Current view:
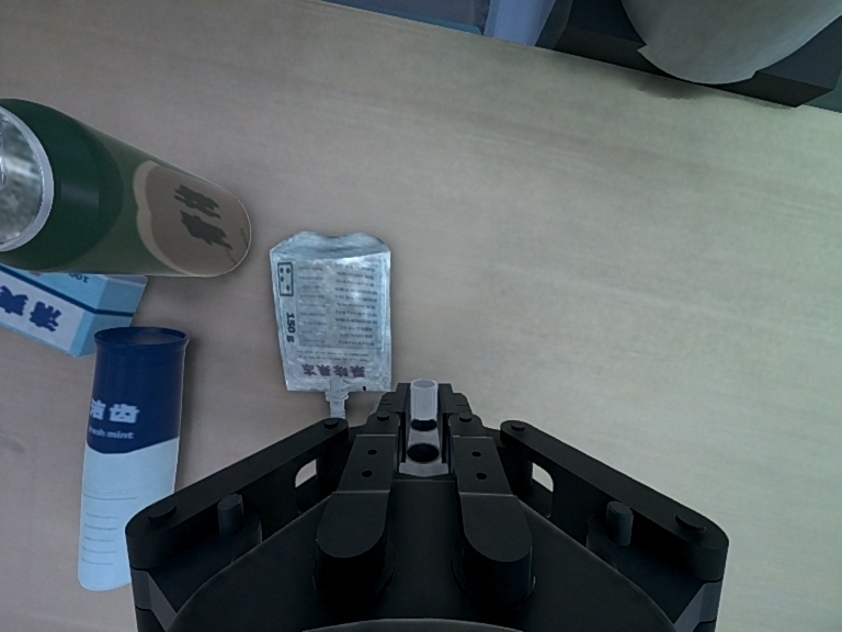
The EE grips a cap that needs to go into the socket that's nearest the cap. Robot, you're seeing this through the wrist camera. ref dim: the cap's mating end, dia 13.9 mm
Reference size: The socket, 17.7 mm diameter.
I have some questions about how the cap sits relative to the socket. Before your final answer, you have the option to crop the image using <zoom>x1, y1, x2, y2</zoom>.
<zoom>360, 360, 500, 500</zoom>
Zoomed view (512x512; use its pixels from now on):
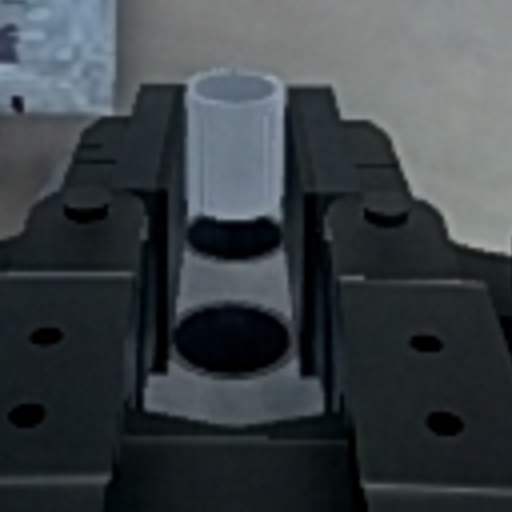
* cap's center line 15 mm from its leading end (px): (234, 101)
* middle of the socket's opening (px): (231, 337)

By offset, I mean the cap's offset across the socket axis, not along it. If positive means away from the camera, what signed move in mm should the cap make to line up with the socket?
+4 mm

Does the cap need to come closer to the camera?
No.
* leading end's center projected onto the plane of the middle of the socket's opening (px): (231, 352)

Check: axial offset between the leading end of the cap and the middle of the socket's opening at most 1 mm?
no
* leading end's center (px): (233, 202)

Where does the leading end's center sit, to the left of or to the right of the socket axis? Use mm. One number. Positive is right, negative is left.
0
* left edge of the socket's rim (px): (171, 336)
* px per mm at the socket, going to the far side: 3.9

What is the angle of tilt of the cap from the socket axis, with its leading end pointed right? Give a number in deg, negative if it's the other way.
0

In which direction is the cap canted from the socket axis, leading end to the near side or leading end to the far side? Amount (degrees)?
0°
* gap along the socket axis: 23 mm
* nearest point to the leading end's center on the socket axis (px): (233, 190)
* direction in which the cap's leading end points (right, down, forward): [-0.01, 0.99, 0.12]
